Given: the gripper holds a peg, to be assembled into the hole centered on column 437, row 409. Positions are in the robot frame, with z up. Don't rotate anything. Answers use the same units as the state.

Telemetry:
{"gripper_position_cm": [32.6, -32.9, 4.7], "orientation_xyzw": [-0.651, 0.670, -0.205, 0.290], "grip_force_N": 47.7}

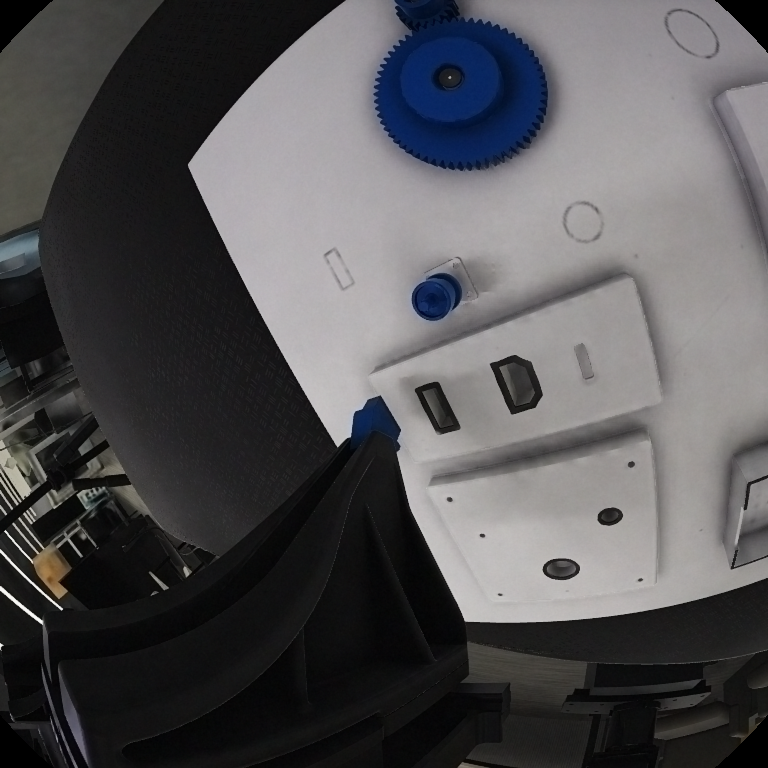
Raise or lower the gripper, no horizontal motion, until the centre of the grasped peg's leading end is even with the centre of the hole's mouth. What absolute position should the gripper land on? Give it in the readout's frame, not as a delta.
[32.6, -32.9, 3.2]

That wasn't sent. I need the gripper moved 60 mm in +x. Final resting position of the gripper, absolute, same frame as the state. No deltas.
[38.6, -32.9, 4.7]
